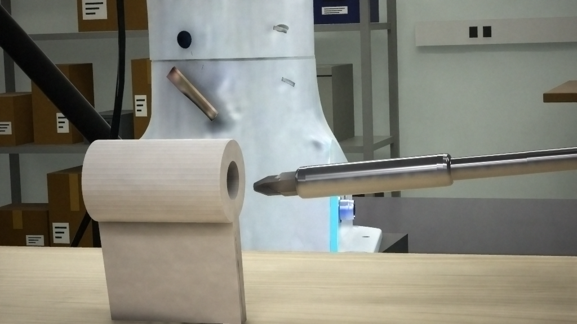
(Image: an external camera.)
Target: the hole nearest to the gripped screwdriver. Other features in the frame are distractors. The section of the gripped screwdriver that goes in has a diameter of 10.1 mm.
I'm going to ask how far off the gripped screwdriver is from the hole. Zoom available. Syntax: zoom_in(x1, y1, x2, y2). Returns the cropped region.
zoom_in(190, 110, 350, 270)
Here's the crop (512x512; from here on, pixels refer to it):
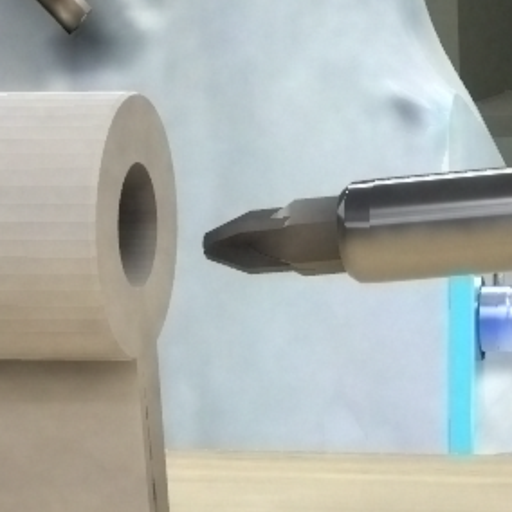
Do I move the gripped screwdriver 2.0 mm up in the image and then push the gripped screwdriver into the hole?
Not yet. Tilt the gripped screwdriver's rear end 5 deg down in the image, pivoting on its leading end. Then make that move, and slide it straight in.
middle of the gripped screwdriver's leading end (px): [206, 246]
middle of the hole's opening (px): [137, 225]
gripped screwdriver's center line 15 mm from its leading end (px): [354, 233]
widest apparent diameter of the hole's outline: 127 px
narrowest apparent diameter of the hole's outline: 39 px
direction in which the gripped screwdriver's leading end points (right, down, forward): [-0.96, 0.09, 0.25]
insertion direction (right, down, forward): [-0.96, 0.00, 0.27]
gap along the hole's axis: 7.0 mm
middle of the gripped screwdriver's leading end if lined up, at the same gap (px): [206, 225]
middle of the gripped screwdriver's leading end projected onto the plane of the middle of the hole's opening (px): [137, 246]
